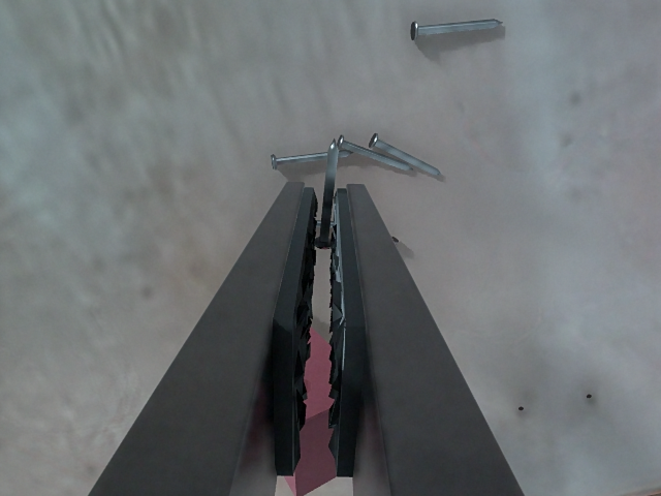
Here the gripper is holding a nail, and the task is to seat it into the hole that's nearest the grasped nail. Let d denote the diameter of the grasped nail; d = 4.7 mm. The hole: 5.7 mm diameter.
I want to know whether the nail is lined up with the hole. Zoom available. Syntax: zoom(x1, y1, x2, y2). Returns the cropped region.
zoom(180, 100, 540, 460)
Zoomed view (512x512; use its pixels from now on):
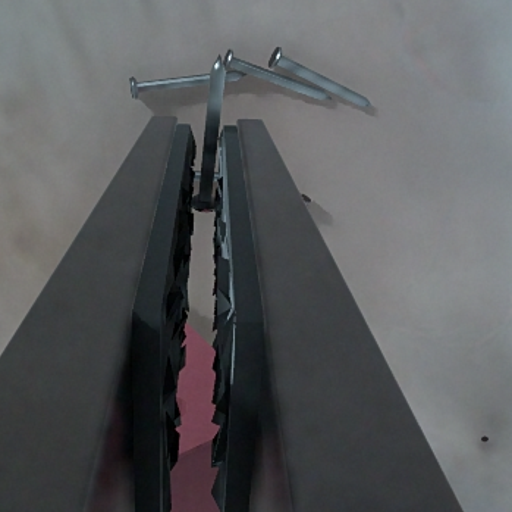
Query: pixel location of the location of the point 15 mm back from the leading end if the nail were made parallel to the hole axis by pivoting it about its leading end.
(202, 110)
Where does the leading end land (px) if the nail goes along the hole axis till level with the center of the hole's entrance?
(207, 370)
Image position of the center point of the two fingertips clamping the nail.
(204, 191)
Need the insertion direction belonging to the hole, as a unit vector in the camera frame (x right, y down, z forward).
[0.01, 0.93, 0.36]
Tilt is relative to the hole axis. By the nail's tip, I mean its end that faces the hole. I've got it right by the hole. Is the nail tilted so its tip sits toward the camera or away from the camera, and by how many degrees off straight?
Tip away from the camera, 11.0°
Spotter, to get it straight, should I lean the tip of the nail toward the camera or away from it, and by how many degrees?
Toward the camera, 11.0°
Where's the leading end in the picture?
(204, 205)
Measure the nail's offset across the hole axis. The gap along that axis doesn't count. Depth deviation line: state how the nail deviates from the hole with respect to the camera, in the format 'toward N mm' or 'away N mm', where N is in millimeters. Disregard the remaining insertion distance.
away 9.2 mm
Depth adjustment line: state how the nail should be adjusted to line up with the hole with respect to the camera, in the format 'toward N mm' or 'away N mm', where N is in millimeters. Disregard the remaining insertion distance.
toward 9.2 mm
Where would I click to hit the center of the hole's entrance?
(170, 408)
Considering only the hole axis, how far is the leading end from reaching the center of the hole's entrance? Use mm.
31.4 mm
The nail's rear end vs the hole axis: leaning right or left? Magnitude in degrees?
Right, 5.7 degrees
